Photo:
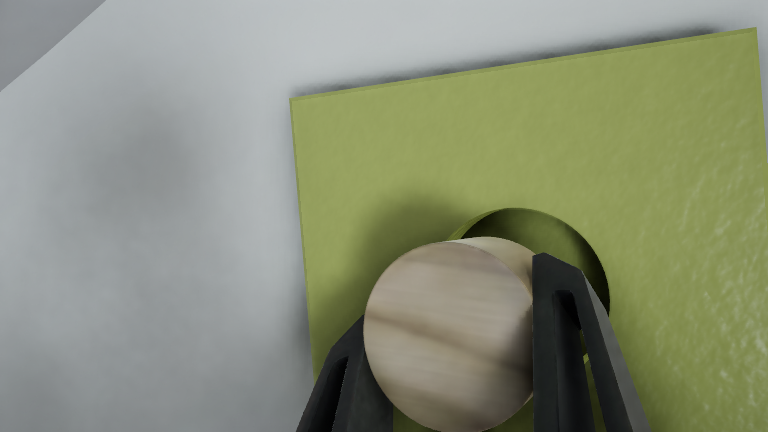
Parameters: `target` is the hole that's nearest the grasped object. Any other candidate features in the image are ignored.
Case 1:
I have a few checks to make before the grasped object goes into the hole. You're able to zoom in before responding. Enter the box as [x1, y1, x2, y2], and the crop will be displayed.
[320, 92, 660, 432]
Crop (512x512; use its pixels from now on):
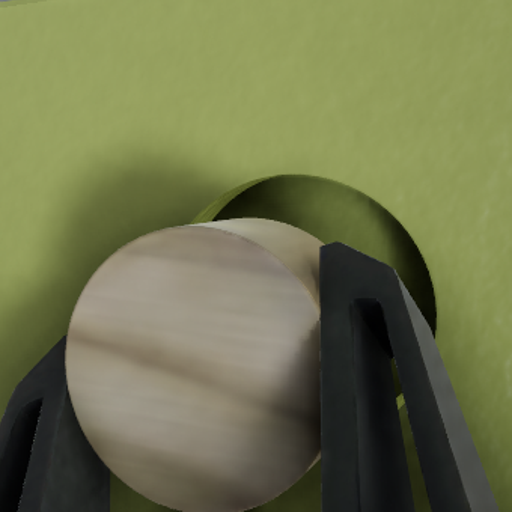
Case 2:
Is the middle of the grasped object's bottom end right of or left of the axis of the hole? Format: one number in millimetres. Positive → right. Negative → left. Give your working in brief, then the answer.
Leading end at [252, 341], hole at [293, 310]
Gap along the axis ≈ 9.2 mm
Pushed straight in, it lands at [268, 329]
Its miss has a component of 25.5 px left
Scale that way ≈ 7.48 px/mm
Offset = 25.5 / 7.48 = 3.4 mm
So: -3.4
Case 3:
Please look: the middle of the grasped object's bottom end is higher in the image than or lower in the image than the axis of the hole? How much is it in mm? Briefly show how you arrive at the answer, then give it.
Leading end at [252, 341], hole at [293, 310]
Gap along the axis ≈ 9.2 mm
Pushed straight in, it lands at [268, 329]
Its miss has a component of 20.5 px down in the image
Scale that way ≈ 7.46 px/mm
Offset = 20.5 / 7.46 = 2.7 mm
So: lower, 2.7 mm
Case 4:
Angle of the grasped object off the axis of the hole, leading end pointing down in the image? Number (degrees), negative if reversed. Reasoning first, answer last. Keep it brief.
Leading end at [252, 341]
20 mm back along its center line: [197, 368]
If it were straight, that would be at [211, 374]
The difference has a component of 4.5 px up in the image
At about 9.09 px/mm, that's 4.5 / 9.09 = 0.5 mm
Its back end leans asin(0.5 / 20) = 1° that way, so its leading end points down in the image
So: 1
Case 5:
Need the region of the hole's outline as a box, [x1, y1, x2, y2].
[164, 175, 435, 446]
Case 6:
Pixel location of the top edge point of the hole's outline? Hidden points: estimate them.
[294, 174]
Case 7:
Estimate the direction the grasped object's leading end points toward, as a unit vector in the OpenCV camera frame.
[0.43, -0.02, 0.90]
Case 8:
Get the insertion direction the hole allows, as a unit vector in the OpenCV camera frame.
[0.36, -0.04, 0.93]
